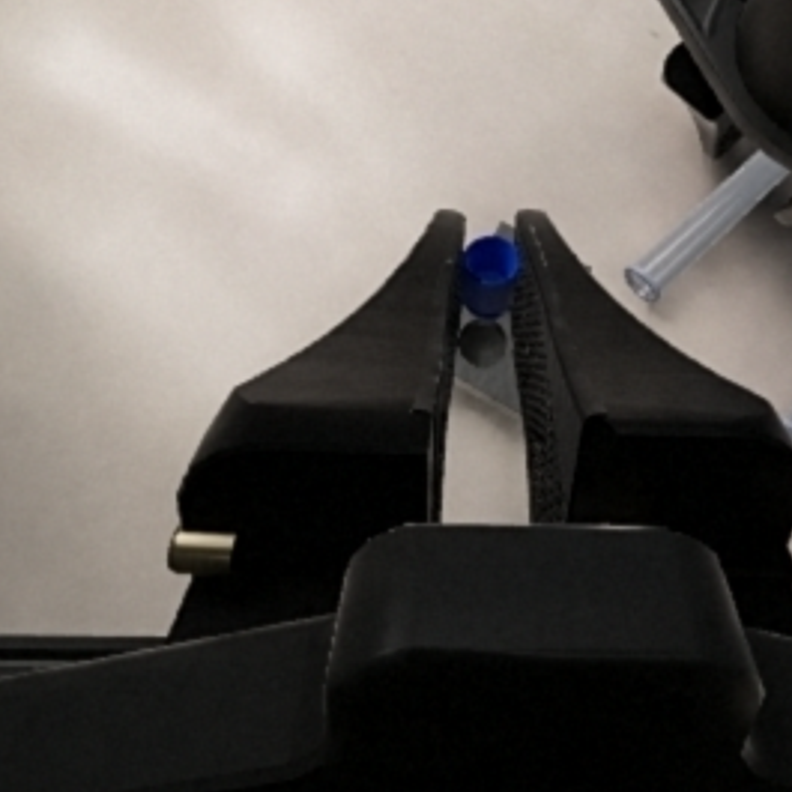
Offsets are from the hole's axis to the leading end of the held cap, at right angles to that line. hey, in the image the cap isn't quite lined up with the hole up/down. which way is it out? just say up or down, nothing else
down

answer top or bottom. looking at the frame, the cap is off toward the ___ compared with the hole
bottom

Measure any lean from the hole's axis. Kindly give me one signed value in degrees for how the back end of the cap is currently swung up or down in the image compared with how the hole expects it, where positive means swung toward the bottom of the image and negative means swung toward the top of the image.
-14.3°
